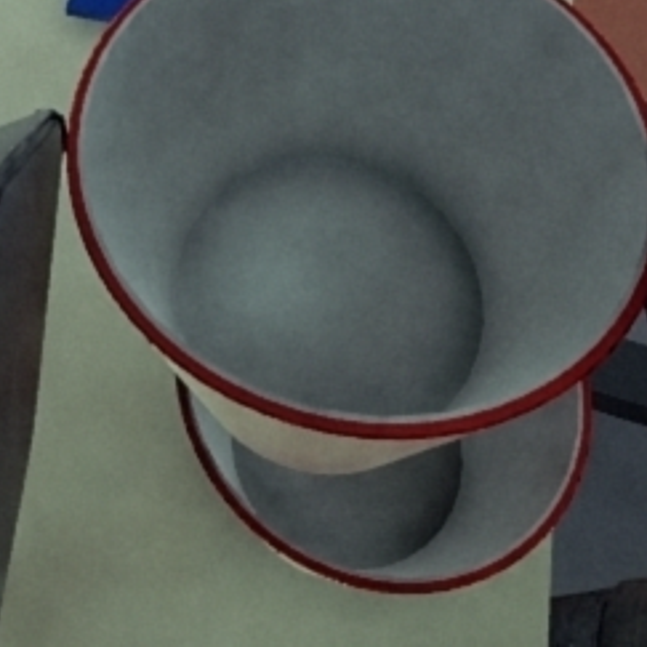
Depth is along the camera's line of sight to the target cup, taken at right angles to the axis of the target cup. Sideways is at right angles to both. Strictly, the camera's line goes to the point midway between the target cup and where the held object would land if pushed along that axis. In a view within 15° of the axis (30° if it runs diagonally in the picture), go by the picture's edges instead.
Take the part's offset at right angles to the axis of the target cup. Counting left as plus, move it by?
-8 mm
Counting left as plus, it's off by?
8 mm
